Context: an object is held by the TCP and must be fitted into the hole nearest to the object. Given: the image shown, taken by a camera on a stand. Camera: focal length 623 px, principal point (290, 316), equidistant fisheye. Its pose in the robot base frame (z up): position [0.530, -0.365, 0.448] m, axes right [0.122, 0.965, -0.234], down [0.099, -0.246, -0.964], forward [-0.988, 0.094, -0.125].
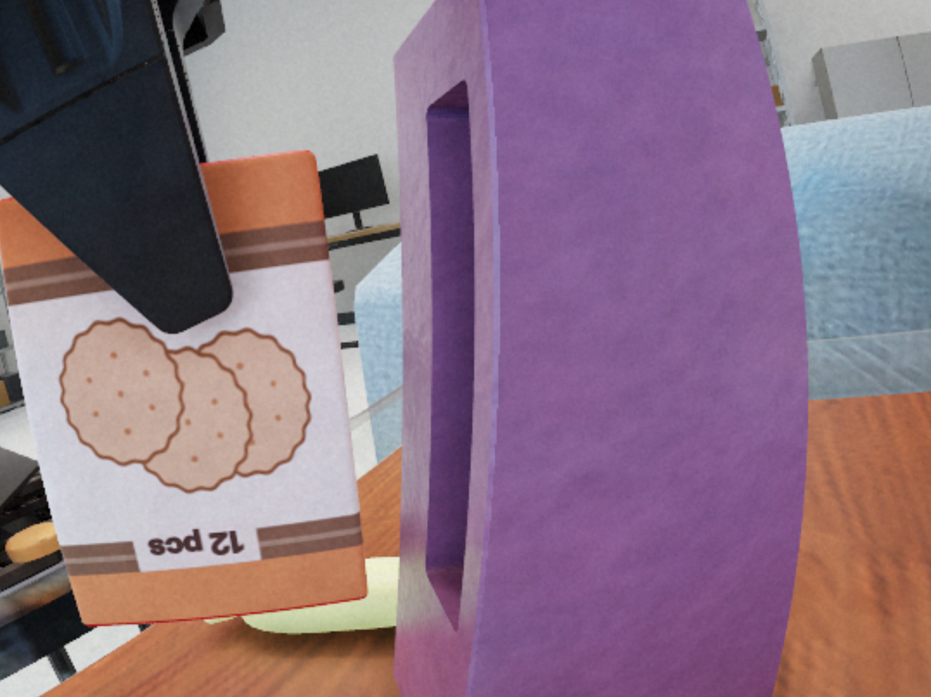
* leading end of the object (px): (340, 381)
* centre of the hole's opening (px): (450, 368)
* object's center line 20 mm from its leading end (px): (215, 398)
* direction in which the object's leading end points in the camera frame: [0.99, -0.14, 0.03]
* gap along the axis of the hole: 12.8 mm
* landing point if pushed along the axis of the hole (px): (418, 377)
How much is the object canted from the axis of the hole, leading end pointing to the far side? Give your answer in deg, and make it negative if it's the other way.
-2
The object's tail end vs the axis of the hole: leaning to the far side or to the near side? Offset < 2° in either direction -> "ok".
ok
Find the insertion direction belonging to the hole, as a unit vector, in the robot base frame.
[0.07, 0.98, -0.20]
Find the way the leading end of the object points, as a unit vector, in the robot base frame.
[0.08, 0.99, -0.10]
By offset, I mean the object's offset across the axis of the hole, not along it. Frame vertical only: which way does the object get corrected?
Toward the top
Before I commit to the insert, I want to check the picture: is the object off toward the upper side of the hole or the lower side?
It's off toward the lower side in the picture.
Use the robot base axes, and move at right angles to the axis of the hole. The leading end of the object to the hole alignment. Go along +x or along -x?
+x
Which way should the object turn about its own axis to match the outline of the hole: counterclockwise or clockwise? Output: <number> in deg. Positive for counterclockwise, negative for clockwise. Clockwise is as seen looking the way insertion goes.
-1
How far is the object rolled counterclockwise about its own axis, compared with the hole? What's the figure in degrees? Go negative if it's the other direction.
1
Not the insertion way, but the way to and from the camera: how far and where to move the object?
18.1 mm closer to the camera
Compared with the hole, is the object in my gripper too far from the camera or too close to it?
It's too far from the camera.
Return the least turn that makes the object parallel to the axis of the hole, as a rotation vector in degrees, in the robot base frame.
[-6, 0, 0]
